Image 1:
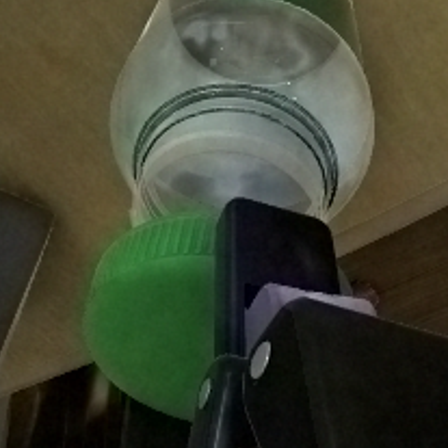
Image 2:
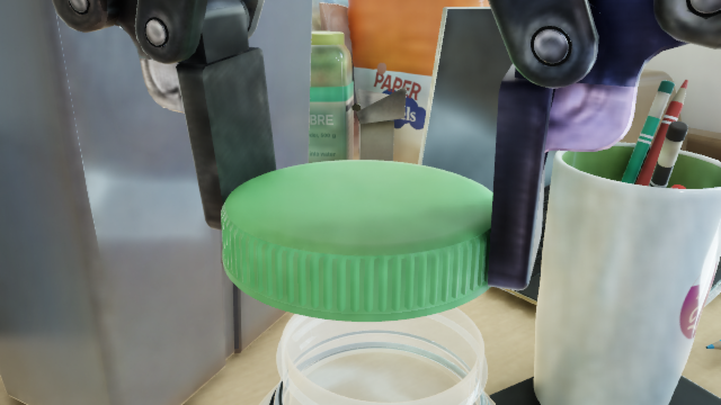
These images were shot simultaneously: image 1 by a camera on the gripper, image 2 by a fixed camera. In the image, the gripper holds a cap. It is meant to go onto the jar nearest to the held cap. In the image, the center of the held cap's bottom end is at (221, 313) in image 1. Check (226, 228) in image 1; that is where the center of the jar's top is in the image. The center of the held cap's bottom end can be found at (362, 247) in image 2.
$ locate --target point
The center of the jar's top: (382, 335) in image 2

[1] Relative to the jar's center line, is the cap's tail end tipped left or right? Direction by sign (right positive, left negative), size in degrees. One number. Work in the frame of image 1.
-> -1
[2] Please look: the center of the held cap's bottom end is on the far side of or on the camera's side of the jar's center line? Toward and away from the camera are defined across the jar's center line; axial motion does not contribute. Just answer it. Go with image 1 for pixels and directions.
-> Far side
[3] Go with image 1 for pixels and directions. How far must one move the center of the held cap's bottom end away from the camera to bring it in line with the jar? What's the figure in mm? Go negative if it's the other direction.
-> -4.7
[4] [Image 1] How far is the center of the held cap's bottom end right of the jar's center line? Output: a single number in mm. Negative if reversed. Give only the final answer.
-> 2.0
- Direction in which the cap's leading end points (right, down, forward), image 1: [0.18, -0.58, 0.80]
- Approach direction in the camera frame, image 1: [0.17, -0.58, 0.80]
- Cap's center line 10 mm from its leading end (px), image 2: (363, 204)
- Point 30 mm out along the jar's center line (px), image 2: (385, 218)
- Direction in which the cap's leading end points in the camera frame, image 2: [-0.01, 0.94, 0.34]
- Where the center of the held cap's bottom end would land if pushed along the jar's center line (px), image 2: (361, 338)
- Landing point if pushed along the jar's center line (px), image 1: (232, 244)
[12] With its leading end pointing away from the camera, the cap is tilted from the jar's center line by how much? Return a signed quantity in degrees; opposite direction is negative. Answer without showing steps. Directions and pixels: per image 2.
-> -1
